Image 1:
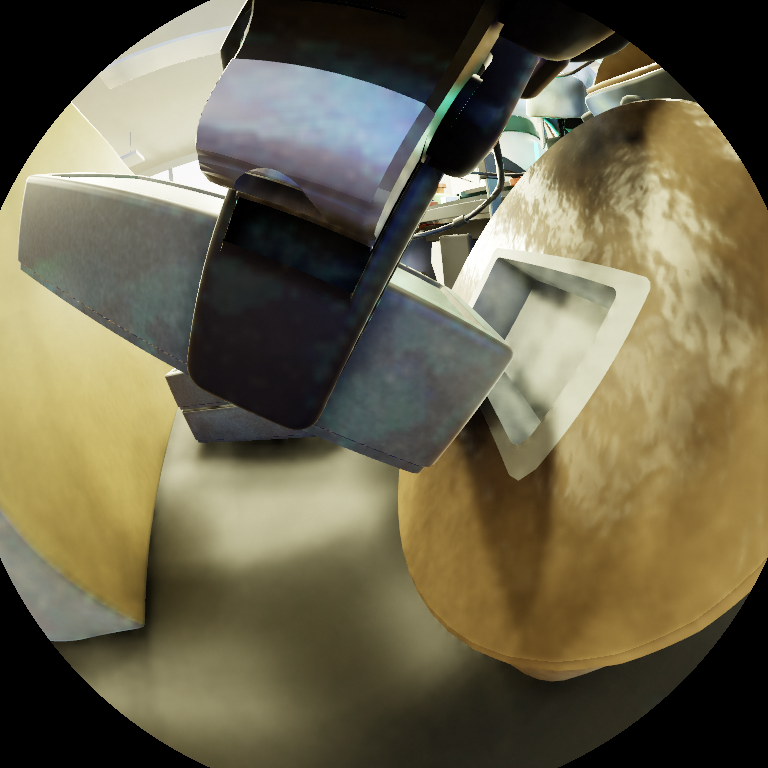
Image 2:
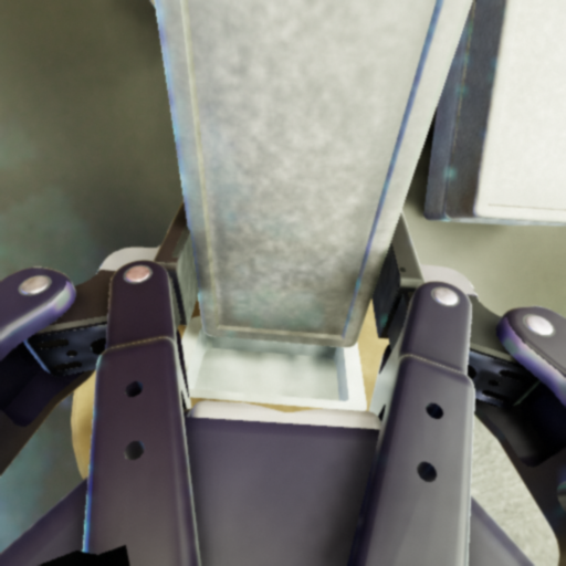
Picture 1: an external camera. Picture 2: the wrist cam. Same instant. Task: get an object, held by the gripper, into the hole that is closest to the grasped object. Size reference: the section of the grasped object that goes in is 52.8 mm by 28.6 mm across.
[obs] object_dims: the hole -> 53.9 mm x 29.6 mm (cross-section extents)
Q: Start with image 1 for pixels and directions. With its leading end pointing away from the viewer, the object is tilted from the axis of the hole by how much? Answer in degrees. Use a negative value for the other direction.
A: 1
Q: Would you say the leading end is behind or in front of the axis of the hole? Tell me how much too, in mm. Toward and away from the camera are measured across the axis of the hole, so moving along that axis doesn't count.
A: behind, 6.0 mm
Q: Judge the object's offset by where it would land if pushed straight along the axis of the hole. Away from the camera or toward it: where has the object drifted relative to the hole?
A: Away from it
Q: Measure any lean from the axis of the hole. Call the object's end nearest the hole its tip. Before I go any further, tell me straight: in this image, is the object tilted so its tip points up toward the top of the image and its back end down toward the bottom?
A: No
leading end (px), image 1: (447, 361)
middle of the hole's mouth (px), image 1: (508, 323)
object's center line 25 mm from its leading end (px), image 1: (350, 315)
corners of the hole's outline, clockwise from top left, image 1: (497, 256), (620, 289), (516, 454), (455, 340)
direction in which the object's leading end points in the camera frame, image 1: [0.90, 0.40, 0.18]
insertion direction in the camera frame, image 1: [0.93, 0.35, 0.15]
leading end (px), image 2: (281, 313)
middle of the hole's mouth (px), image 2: (269, 358)
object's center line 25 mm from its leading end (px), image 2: (286, 262)
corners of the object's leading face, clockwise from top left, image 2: (220, 282), (347, 293), (353, 350), (204, 337)
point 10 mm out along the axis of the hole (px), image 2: (270, 339)
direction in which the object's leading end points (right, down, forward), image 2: [-0.06, 0.72, 0.69]
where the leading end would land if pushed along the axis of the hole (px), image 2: (280, 327)
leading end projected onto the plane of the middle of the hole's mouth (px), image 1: (473, 373)
